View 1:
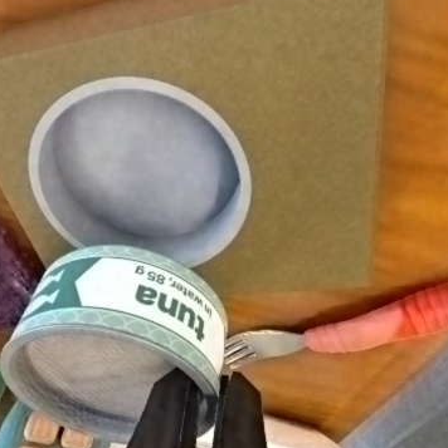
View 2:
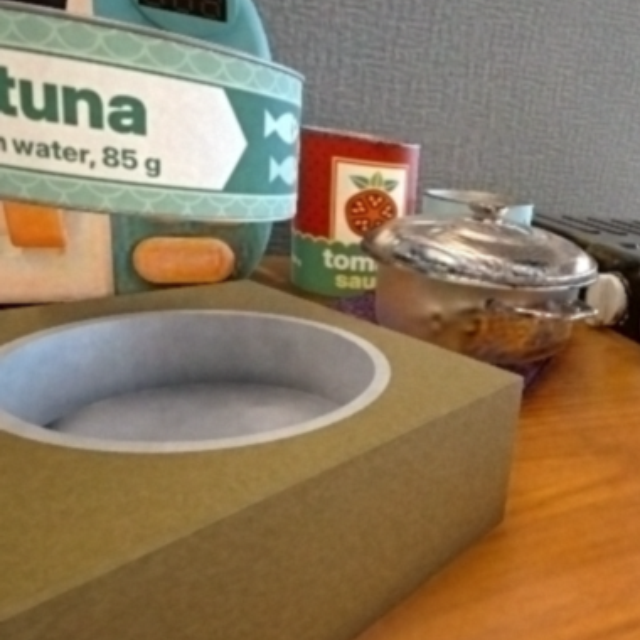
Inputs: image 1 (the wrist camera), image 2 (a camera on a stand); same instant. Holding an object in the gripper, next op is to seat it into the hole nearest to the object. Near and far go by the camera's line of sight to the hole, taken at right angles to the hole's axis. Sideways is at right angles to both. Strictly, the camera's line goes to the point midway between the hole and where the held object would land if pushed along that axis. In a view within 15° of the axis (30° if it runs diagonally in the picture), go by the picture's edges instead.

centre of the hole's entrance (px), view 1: (138, 191)
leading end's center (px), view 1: (133, 314)
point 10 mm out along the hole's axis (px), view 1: (132, 208)
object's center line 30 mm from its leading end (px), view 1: (109, 391)
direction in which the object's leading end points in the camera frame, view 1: [0.18, -0.72, 0.67]
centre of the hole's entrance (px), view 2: (204, 362)
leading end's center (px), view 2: (140, 201)
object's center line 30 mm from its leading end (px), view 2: (136, 54)
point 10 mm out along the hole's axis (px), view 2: (203, 316)
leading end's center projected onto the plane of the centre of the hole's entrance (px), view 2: (148, 320)
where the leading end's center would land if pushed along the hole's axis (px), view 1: (147, 259)
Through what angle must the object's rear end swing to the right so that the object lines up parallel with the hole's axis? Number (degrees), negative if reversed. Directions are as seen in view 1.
2
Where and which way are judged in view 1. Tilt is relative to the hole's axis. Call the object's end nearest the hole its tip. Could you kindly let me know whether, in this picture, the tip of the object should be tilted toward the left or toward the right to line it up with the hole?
The tip should be tilted toward the left.
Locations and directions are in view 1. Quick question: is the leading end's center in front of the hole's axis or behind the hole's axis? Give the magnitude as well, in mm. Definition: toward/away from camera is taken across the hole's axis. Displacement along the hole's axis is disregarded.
behind, 29.2 mm
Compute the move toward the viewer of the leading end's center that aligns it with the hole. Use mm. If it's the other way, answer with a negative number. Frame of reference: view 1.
29.2
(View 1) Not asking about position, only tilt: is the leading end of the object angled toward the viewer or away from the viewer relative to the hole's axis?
toward
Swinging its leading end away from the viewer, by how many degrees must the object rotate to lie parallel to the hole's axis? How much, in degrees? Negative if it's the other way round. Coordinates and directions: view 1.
3
